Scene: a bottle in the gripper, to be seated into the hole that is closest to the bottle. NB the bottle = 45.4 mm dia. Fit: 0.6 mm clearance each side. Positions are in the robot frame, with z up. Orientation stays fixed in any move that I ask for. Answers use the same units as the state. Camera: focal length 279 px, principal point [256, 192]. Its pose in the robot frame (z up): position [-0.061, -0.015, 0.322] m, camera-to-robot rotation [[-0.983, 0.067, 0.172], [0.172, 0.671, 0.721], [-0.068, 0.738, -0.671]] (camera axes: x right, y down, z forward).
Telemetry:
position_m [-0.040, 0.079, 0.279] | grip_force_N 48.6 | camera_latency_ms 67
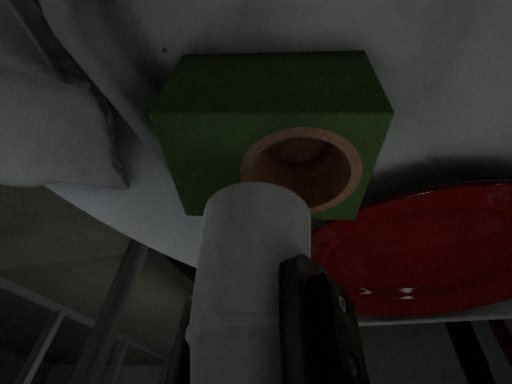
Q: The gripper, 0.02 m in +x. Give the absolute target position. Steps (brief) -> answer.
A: Now at [-0.040, 0.079, 0.279]
Move by [0.020, 0.000, 0.000]
x: -0.040 + 0.020 = -0.020
y: 0.079 + 0.000 = 0.079
z: 0.279 + 0.000 = 0.279
Final answer: [-0.020, 0.079, 0.279]
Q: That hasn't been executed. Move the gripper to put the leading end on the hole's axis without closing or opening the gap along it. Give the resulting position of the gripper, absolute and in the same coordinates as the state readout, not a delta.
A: [-0.059, 0.078, 0.279]
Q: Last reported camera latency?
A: 67 ms
